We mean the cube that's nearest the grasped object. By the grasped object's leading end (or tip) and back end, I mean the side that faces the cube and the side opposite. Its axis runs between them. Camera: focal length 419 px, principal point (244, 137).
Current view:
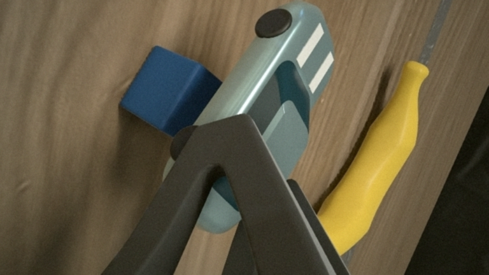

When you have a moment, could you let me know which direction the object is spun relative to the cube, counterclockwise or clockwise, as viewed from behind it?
Clockwise
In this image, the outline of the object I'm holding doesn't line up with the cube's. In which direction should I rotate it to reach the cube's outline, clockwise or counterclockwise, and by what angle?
Counterclockwise, 12°.
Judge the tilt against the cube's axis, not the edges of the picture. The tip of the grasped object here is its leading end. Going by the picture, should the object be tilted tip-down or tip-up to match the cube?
tip-up
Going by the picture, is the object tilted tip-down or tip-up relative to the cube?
tip-down
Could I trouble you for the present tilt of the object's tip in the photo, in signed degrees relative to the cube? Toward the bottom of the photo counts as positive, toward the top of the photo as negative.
+6°
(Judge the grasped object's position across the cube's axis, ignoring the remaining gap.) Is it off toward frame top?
Yes
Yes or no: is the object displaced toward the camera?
Yes
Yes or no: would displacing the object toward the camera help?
No
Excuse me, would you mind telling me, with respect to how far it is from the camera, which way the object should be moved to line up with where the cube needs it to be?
Farther from the camera
